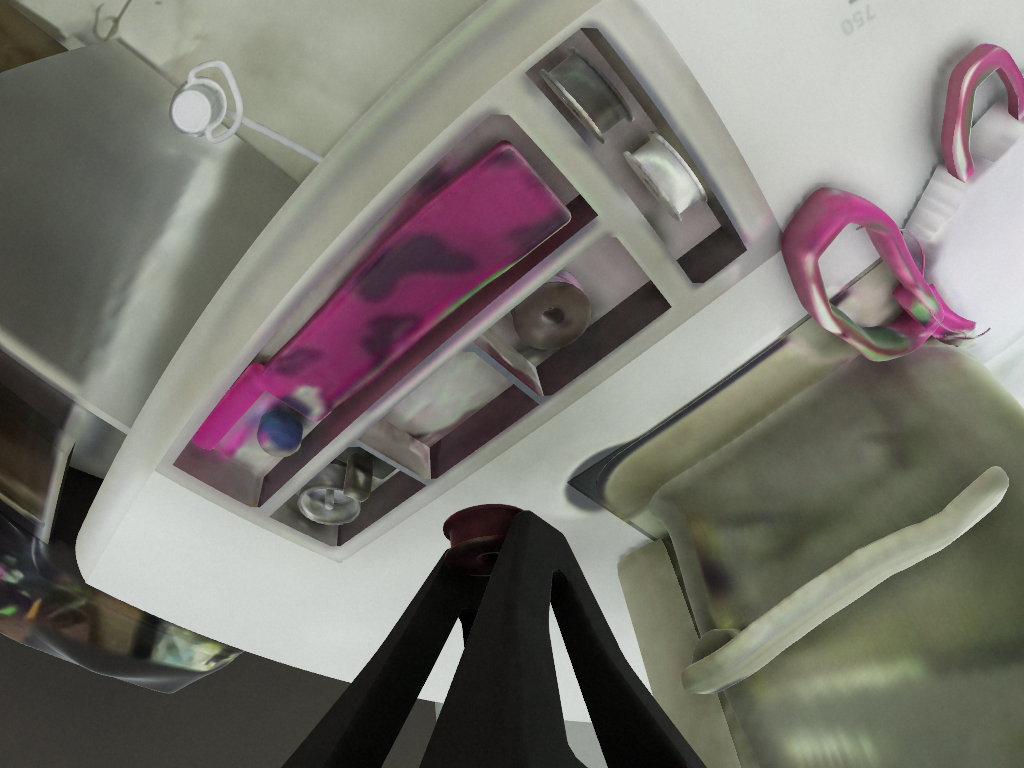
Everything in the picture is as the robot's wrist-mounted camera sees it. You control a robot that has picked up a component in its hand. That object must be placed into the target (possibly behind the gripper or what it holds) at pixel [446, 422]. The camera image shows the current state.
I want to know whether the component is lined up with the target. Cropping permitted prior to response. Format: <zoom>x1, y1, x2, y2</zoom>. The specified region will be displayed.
<zoom>220, 230, 650, 660</zoom>
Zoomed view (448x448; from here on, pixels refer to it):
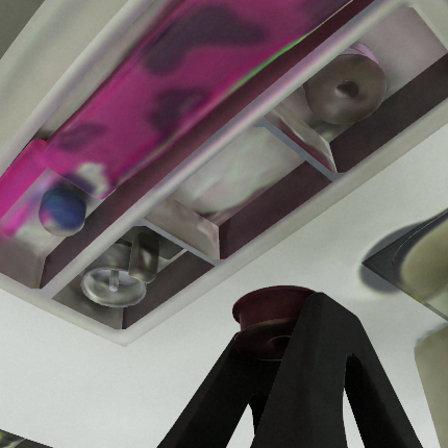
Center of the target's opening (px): [236, 200]
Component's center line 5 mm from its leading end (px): [280, 328]
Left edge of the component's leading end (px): [232, 312]
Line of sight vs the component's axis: 63°
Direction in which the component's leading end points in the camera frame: [-0.12, -0.73, 0.67]
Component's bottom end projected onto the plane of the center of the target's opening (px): [263, 196]
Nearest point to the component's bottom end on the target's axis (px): [244, 312]

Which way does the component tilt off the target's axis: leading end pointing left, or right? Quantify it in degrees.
1° right

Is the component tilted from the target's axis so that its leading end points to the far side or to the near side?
Near side

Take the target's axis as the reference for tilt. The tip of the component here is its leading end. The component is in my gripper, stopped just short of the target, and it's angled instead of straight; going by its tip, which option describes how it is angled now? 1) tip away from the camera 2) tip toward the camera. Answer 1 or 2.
2
